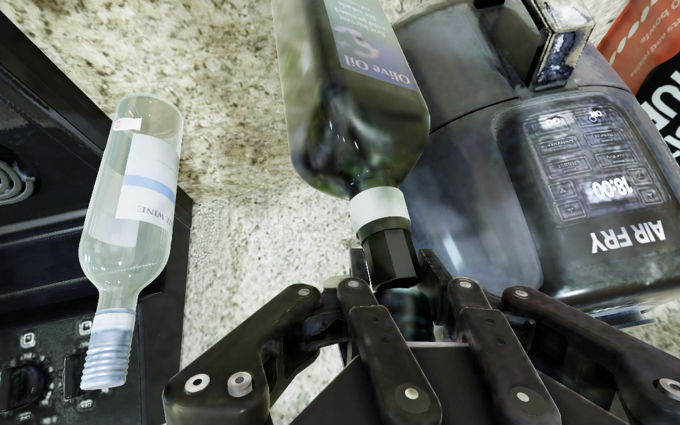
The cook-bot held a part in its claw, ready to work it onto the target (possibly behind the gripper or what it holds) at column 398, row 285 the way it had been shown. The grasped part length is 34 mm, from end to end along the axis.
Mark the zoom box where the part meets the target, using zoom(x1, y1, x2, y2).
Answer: zoom(320, 230, 430, 340)
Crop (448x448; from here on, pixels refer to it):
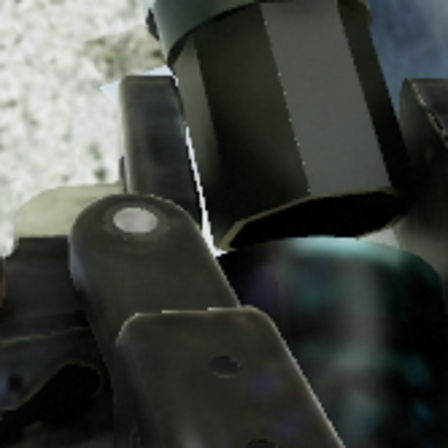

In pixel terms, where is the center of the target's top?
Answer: (317,225)

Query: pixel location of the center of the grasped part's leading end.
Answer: (305,297)

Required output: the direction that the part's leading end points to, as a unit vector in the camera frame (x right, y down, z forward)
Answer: [0.01, -0.76, 0.65]

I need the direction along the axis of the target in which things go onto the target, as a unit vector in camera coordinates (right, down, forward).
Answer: [-0.17, -0.85, 0.50]

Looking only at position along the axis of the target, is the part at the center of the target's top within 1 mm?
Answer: no

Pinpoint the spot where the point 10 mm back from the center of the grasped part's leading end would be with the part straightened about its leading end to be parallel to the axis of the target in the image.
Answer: (328,386)

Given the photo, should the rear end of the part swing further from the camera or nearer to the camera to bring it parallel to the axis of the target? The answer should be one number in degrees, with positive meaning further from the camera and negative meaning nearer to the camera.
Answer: +12

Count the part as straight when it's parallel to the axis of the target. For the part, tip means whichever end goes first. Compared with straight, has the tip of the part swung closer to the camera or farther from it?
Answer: farther

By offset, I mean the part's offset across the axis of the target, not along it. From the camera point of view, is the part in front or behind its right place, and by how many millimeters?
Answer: In front, 4.7 mm

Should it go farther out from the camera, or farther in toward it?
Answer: Farther out from the camera, 4.7 mm.

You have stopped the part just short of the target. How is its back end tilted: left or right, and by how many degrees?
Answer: Left, 8°

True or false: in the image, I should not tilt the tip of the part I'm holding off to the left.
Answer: False
